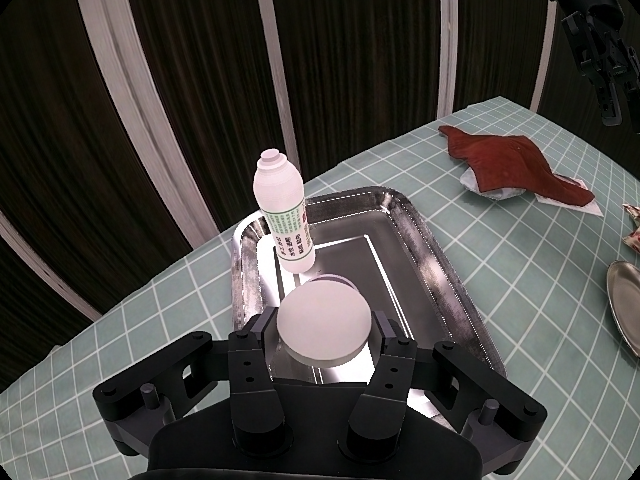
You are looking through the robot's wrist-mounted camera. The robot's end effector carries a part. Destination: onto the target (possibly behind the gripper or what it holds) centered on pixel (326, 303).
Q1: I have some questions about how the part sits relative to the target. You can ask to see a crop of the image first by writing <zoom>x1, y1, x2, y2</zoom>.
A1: <zoom>230, 230, 480, 480</zoom>
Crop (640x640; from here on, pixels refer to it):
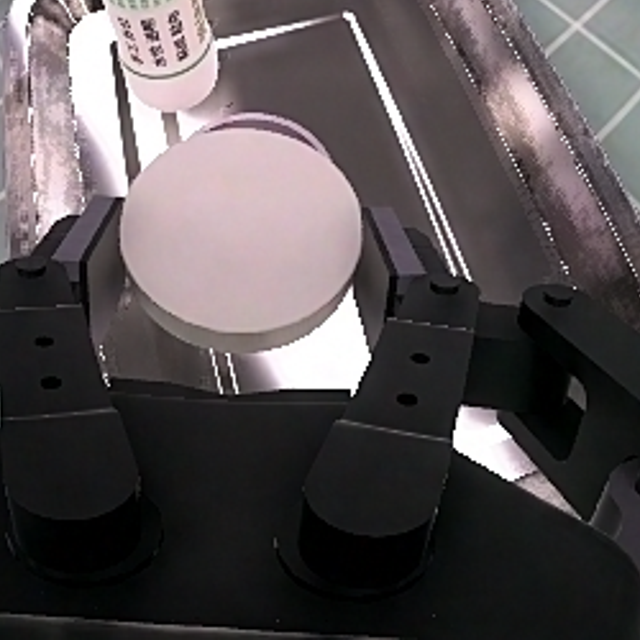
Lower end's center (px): [240, 247]
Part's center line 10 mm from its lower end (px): [241, 224]
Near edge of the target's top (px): [264, 268]
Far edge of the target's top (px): [231, 114]
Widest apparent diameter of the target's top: 178 px
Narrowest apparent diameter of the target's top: 156 px
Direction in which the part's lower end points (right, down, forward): [0.00, 0.75, 0.66]
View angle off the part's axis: 30.5°
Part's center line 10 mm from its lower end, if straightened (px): [236, 229]
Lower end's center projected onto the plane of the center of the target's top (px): [244, 262]
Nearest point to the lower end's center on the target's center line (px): [244, 169]

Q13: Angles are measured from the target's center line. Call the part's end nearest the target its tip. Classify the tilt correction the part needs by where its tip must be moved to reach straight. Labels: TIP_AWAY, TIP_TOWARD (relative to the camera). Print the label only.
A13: TIP_AWAY

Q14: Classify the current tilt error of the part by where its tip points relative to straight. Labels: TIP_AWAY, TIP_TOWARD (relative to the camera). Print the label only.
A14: TIP_TOWARD

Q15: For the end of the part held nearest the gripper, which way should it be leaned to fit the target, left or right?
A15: left

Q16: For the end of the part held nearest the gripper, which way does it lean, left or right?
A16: right

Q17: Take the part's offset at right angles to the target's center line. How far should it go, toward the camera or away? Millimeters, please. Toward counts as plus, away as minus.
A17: -19.9 mm

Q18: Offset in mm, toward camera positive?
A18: 19.9 mm
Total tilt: 9.8°
